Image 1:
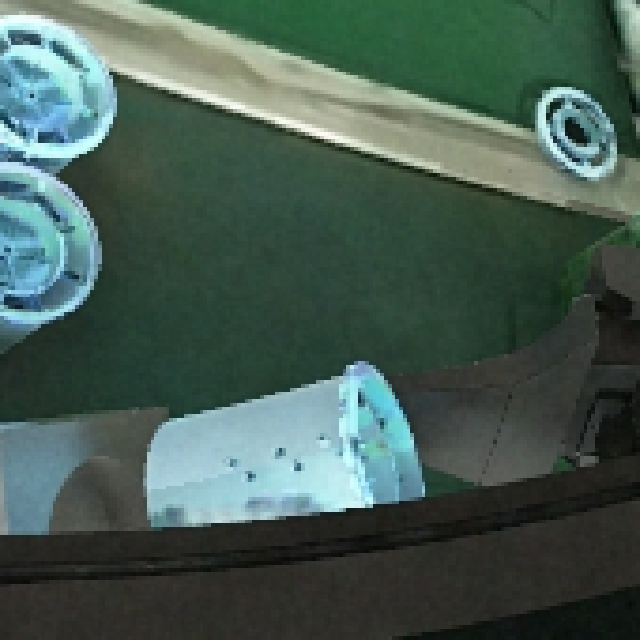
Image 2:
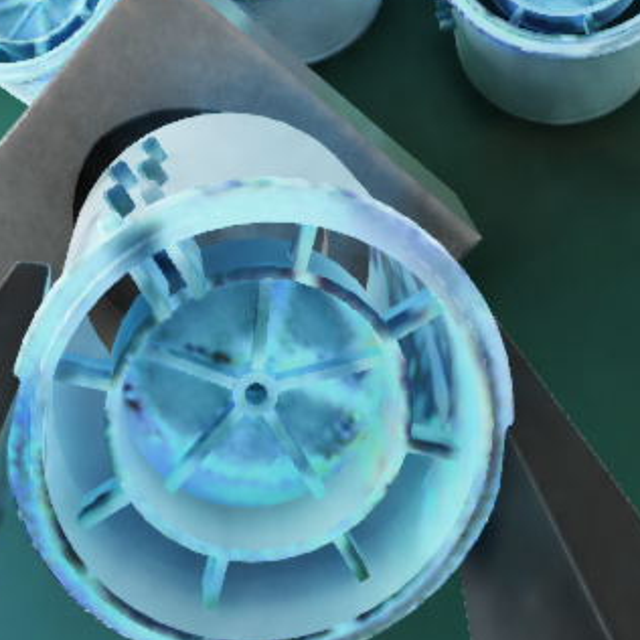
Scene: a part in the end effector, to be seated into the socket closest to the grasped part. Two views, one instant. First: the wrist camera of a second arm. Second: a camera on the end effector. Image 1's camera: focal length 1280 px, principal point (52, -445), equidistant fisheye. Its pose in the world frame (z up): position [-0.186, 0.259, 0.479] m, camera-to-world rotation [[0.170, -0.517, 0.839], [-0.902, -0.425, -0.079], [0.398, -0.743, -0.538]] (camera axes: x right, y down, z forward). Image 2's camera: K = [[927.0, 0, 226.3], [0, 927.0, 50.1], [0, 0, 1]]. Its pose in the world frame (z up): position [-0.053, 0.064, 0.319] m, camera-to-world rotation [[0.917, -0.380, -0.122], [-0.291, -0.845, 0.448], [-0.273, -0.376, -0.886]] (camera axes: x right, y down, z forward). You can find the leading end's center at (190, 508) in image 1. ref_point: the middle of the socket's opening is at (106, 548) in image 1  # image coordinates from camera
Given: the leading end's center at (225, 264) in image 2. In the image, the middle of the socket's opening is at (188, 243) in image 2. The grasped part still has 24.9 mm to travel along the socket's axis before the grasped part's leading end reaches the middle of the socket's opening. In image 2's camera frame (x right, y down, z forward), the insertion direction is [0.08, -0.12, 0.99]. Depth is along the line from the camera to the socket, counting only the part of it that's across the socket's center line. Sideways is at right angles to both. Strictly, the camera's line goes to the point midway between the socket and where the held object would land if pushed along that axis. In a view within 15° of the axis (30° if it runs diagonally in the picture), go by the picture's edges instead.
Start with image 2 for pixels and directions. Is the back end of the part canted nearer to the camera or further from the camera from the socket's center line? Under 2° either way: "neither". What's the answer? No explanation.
Nearer
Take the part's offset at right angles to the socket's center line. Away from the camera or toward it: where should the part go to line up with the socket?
Away from it
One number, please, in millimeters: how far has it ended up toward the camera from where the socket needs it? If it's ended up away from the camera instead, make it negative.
+7.7 mm
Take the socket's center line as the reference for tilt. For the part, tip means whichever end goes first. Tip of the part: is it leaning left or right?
Left.
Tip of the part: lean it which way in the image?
Right
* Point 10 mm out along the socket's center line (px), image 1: (138, 547)
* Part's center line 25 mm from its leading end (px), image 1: (280, 488)
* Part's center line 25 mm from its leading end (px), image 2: (239, 324)
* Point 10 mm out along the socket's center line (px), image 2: (181, 261)
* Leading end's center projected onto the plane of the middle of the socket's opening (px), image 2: (236, 218)
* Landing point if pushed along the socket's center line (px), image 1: (110, 512)
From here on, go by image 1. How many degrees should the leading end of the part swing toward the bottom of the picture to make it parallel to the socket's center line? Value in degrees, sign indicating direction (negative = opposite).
-7
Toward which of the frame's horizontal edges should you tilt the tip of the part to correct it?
Toward the top edge
